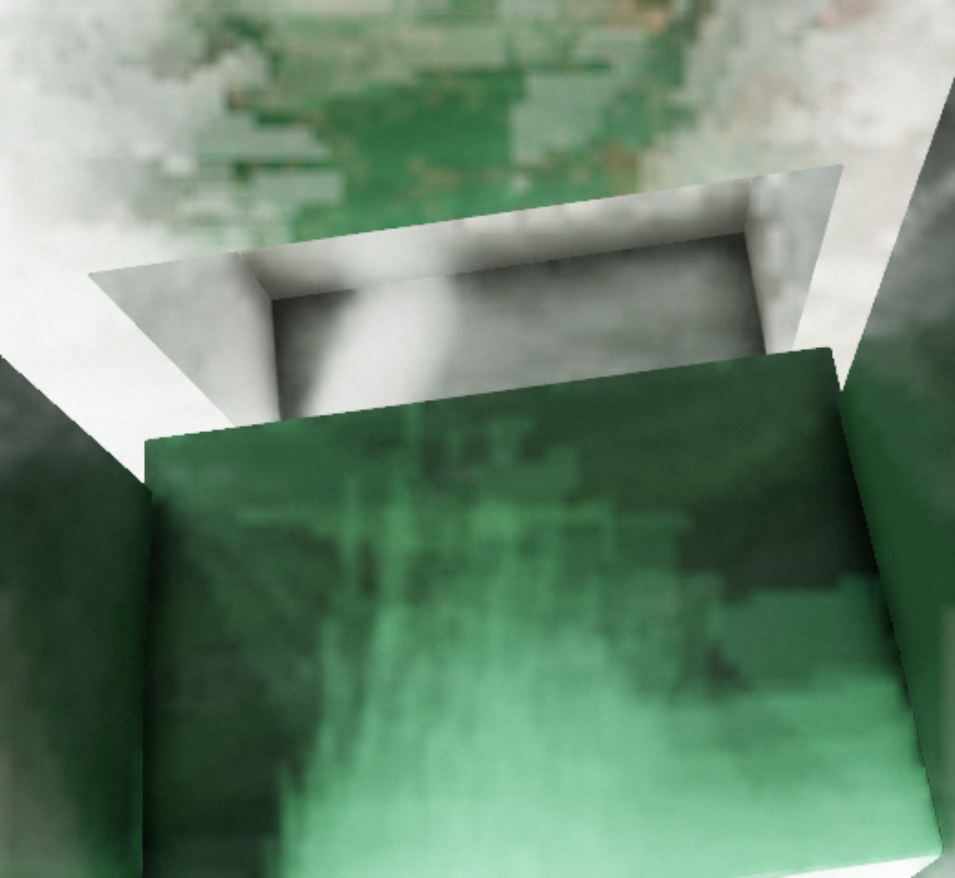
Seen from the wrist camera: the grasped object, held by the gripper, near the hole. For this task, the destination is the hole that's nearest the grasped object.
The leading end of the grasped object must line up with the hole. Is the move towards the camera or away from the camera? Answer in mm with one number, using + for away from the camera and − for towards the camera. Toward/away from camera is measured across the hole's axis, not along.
0

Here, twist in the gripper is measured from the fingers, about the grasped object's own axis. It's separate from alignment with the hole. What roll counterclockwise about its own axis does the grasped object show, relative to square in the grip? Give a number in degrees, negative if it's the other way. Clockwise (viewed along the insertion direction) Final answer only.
0

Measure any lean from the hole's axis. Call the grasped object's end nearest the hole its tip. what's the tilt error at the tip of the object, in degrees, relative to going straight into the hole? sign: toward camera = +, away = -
-7°

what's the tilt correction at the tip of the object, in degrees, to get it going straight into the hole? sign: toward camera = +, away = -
+7°

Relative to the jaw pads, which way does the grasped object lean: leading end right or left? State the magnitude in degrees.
0°

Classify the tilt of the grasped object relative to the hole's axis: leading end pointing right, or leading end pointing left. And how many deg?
1° right

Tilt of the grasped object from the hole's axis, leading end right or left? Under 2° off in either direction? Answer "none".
none

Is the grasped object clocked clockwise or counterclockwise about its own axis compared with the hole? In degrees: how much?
0°

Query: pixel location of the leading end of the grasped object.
(521, 516)

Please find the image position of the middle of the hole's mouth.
(504, 353)

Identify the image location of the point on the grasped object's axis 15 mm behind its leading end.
(547, 743)

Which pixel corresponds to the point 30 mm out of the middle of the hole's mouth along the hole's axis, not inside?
(561, 804)

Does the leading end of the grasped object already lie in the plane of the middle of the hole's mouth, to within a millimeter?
no

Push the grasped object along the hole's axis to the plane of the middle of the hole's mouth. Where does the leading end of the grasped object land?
(501, 352)
